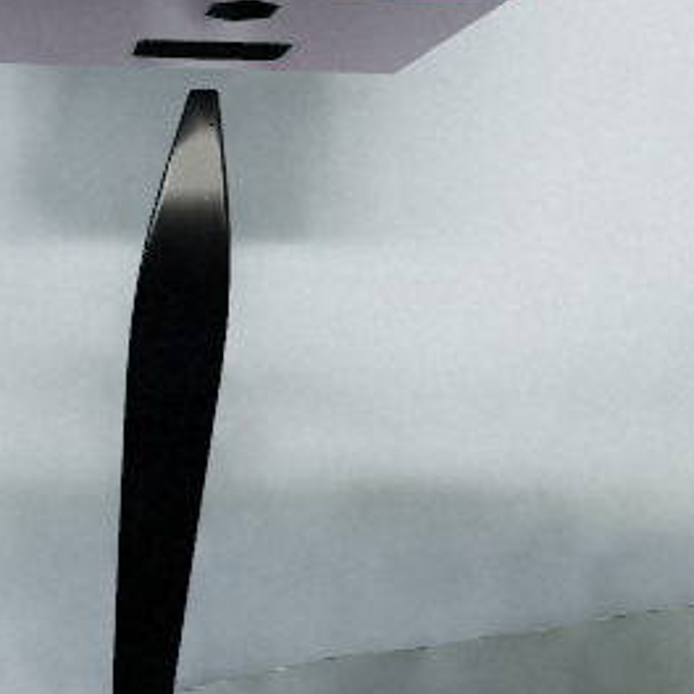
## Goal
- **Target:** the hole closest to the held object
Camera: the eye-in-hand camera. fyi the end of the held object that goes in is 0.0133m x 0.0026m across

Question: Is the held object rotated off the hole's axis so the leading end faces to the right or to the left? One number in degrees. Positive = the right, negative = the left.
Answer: 1

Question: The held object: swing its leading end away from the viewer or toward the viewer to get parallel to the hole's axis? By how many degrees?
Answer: 1 degree toward

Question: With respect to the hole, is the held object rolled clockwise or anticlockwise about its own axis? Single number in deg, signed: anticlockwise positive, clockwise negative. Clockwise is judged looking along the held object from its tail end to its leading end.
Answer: 8
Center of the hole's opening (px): (210, 50)
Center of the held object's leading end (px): (203, 90)
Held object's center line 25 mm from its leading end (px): (183, 299)
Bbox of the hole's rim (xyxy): [132, 39, 291, 60]
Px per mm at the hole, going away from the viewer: 2.1
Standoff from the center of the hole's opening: 4.3 mm
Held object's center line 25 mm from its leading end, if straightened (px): (186, 300)
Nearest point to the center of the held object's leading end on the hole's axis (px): (207, 90)
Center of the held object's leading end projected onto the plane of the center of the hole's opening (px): (206, 51)
